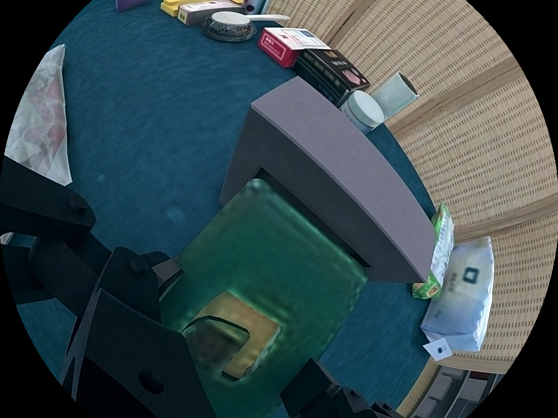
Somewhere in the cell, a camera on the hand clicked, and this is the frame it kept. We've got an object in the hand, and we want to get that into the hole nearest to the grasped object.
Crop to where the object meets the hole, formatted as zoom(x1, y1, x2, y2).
zoom(130, 108, 440, 418)
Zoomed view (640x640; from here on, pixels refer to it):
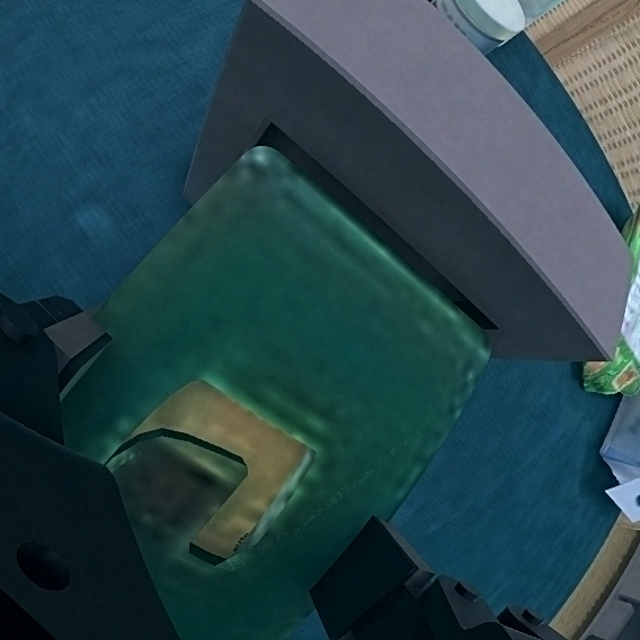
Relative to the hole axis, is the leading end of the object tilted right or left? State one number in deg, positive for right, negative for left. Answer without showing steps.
0
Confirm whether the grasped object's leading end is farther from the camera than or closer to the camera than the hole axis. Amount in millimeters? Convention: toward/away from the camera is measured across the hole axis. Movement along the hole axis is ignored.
closer, 2 mm
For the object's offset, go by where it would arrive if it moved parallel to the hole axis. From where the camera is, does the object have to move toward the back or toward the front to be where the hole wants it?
back
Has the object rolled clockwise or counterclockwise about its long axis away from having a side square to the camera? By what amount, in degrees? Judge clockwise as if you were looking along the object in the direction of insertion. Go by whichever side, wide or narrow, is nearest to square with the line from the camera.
clockwise, 19°
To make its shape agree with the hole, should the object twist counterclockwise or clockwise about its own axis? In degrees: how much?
clockwise, 1°
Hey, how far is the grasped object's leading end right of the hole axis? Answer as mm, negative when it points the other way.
2
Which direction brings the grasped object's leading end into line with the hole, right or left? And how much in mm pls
left, 2 mm
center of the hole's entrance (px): (359, 248)
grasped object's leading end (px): (358, 262)
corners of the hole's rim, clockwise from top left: (265, 116), (499, 329), (415, 328), (230, 173)
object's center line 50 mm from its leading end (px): (236, 438)
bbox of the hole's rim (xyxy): [230, 116, 499, 329]
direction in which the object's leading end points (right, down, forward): [0.55, -0.73, 0.41]
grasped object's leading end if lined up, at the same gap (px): (351, 261)
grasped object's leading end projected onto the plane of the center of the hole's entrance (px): (366, 249)
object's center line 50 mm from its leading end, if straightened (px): (235, 438)
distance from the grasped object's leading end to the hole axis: 2 mm
